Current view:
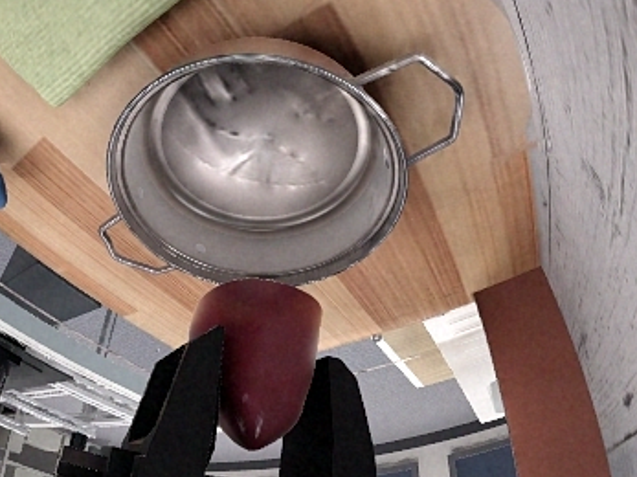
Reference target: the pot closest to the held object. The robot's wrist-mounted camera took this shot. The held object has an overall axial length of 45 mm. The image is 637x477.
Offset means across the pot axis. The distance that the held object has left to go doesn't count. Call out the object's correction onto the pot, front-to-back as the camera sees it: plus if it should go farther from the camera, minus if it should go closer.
-24.2 mm

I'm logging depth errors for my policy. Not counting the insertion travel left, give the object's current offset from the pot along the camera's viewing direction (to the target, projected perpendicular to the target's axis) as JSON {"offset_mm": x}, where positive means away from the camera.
{"offset_mm": 24.2}

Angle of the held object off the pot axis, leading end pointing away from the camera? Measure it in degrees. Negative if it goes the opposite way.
+0.2
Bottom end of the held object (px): (256, 314)
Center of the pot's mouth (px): (253, 200)
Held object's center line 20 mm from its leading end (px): (255, 372)
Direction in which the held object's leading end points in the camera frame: [0.01, -0.71, 0.70]
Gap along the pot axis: 26.9 mm
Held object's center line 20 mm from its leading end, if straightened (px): (254, 372)
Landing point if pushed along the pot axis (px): (259, 250)
